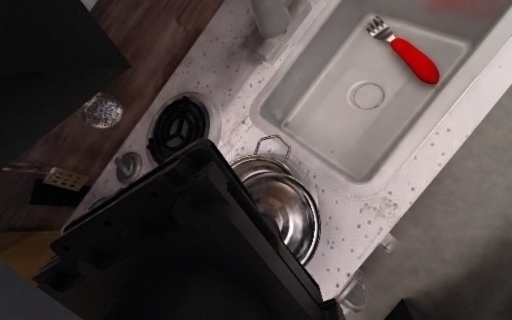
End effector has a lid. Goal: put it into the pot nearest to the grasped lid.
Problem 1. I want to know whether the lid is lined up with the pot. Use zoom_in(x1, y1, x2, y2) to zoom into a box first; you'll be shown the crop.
zoom_in(130, 40, 410, 320)
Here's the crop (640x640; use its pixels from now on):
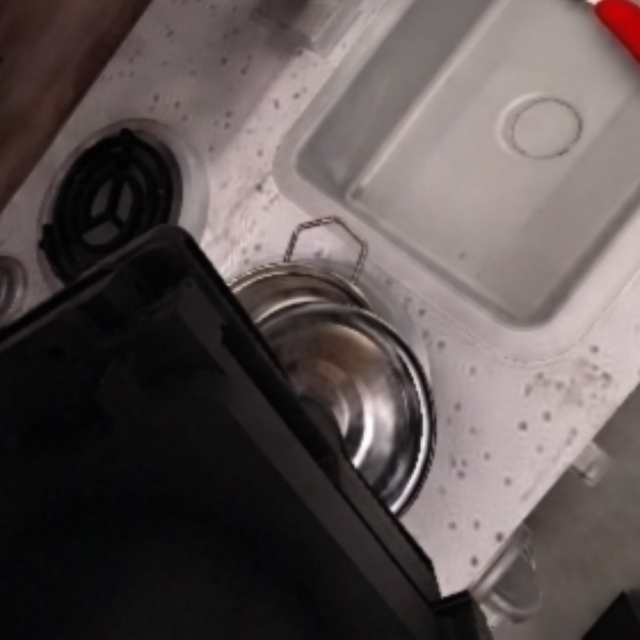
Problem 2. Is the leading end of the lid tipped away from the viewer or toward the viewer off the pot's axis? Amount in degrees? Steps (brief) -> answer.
If it were straight, the lid would be seen about 21° from end-on
It's seen about 21° from end-on
Its tail end leans 21 - 21 = 0°
Answer: 0 degrees
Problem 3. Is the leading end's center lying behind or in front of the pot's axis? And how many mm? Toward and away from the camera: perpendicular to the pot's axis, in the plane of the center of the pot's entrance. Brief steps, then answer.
Leading end at (313, 418), pot at (276, 376)
Gap along the axis ≈ 8.4 mm
Pushed straight in, it lands at (321, 418)
Its miss has a component of 47.9 px toward the viewer
Scale that way ≈ 2.26 px/mm
Offset = 47.9 / 2.26 = 21.2 mm
Answer: In front, 21.2 mm
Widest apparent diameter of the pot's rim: 234 px
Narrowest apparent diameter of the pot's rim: 207 px
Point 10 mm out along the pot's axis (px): (265, 374)
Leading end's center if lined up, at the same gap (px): (267, 374)
